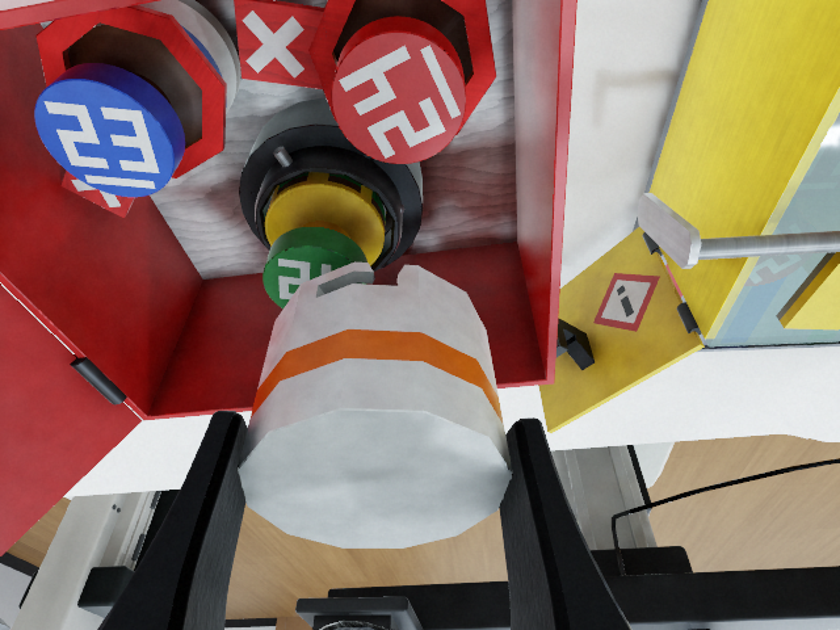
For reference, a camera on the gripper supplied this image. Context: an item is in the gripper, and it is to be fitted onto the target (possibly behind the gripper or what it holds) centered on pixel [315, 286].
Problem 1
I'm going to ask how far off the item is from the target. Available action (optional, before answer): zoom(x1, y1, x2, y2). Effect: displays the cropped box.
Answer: zoom(240, 160, 640, 560)
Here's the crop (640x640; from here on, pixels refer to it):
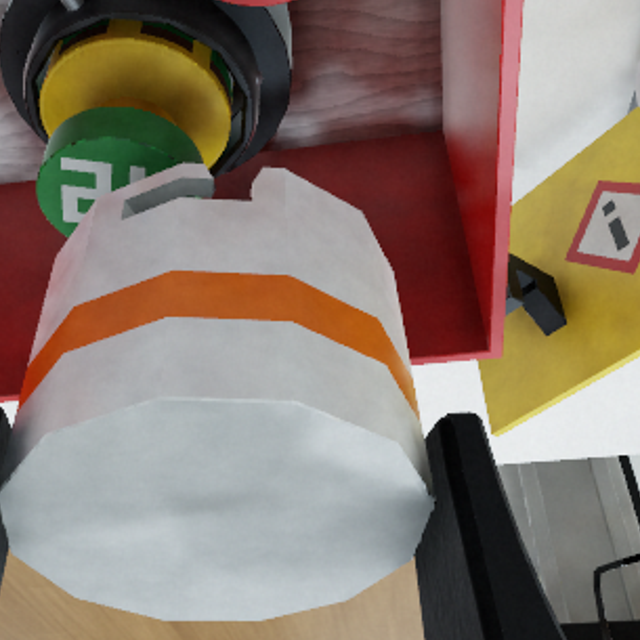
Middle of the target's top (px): [119, 202]
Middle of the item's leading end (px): [225, 295]
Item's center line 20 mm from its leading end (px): [223, 378]
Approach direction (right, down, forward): [0.00, -0.73, 0.68]
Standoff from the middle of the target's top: 19 mm
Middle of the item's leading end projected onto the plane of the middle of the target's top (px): [230, 223]
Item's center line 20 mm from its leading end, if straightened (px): [220, 384]

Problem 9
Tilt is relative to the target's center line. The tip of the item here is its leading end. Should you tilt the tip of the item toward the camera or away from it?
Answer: toward

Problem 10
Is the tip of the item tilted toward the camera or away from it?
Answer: away

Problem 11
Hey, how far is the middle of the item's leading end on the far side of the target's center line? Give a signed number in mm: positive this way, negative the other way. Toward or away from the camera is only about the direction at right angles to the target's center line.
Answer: 2

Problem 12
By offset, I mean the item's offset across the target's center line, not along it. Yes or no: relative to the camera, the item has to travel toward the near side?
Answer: Yes

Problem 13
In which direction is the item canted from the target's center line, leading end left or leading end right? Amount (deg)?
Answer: 1° left

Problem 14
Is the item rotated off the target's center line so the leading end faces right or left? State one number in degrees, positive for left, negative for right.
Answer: 1
